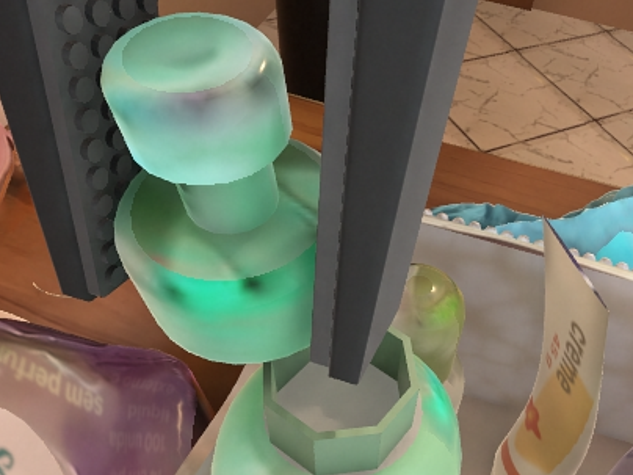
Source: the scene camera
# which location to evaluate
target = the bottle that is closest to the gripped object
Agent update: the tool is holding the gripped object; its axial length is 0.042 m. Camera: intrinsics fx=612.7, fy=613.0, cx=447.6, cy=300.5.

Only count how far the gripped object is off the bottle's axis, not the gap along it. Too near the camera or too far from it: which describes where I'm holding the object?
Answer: Too far from it.
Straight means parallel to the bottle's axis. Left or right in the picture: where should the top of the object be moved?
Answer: Right
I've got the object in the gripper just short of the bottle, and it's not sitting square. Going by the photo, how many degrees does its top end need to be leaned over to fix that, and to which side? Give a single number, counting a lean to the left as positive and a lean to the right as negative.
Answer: -4°
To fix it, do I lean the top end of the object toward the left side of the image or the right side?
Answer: Right side
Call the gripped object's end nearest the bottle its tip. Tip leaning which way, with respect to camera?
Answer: Away from the camera.
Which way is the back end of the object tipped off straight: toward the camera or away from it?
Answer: The back end is tipped toward the camera.
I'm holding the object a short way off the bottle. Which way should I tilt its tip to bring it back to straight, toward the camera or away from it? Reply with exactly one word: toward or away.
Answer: toward
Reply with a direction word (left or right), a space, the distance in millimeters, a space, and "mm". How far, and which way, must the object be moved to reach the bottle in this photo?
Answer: right 12.6 mm
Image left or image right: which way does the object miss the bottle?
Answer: Image left
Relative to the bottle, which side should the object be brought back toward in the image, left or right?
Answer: Right
